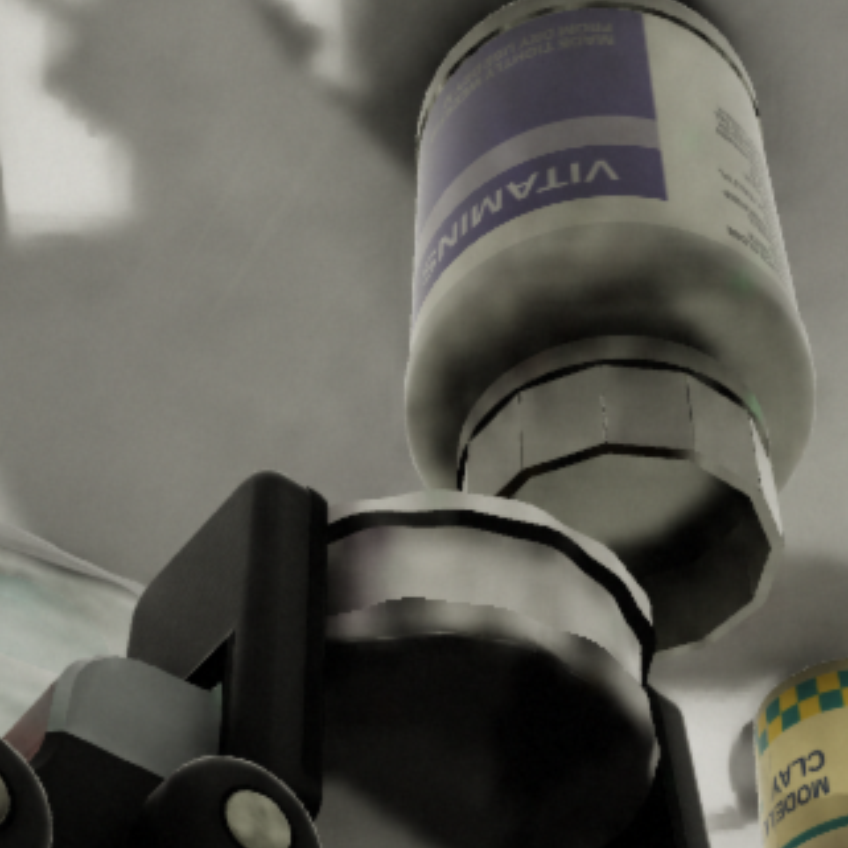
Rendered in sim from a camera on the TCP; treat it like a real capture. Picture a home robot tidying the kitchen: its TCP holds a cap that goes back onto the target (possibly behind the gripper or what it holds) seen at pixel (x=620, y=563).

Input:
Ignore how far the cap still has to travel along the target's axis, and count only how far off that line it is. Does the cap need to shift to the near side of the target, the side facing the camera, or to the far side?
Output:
far
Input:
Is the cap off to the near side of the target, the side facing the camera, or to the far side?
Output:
near
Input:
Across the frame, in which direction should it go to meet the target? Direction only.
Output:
right
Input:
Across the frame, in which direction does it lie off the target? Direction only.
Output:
left
